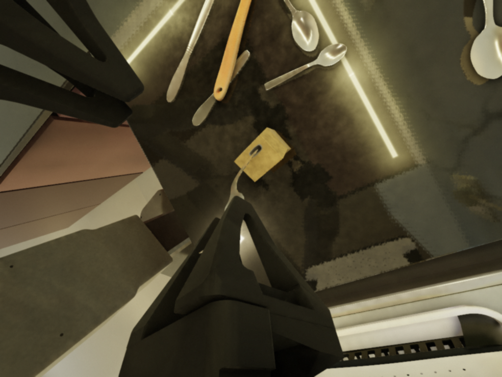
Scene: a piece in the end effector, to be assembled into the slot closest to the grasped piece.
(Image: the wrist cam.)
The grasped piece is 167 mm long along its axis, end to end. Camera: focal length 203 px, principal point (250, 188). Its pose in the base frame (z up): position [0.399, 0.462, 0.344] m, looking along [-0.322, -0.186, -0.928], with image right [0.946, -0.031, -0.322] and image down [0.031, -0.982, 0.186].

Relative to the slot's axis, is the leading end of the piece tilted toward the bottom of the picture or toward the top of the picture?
down
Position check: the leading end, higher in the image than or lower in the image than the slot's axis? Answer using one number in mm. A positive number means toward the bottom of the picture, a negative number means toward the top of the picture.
0
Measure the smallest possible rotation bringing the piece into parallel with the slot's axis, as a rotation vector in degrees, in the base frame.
[3, -7, -2]
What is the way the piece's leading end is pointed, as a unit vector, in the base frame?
[-0.12, 0.27, -0.95]
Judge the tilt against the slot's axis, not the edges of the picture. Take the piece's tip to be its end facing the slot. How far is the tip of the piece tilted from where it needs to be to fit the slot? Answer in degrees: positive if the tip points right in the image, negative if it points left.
-7°
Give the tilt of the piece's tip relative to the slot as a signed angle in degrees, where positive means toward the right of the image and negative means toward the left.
-7°
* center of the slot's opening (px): (255, 150)
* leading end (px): (255, 151)
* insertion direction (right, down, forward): [0.30, -0.50, 0.81]
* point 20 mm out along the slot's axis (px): (250, 156)
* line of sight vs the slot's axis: 26°
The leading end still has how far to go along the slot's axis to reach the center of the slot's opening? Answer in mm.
Hard to tell at this size: about 0 to 9 mm. A closer look would help.
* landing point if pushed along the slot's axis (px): (255, 151)
